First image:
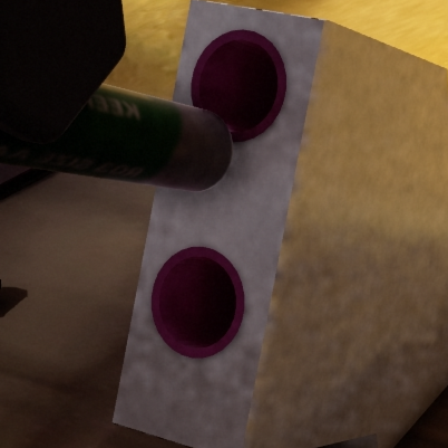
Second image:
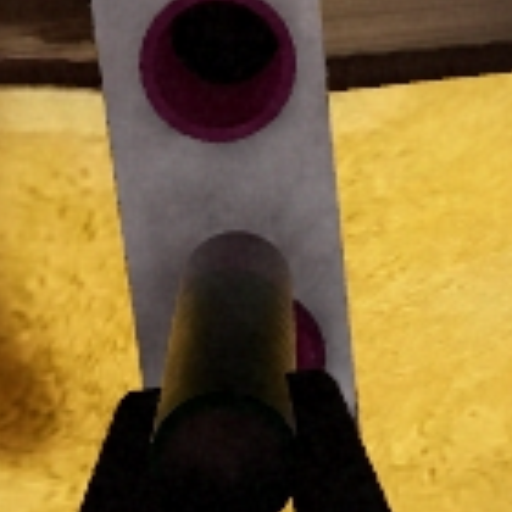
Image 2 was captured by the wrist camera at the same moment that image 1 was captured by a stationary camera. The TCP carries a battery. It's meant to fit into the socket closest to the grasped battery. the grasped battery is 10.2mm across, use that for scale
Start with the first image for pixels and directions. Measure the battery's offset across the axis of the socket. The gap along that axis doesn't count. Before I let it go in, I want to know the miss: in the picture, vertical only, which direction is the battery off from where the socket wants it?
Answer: Down

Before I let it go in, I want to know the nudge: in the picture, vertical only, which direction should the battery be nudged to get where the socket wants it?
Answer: Up

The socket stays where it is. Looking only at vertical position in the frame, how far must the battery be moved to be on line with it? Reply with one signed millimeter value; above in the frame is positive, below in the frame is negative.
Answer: +9.1 mm
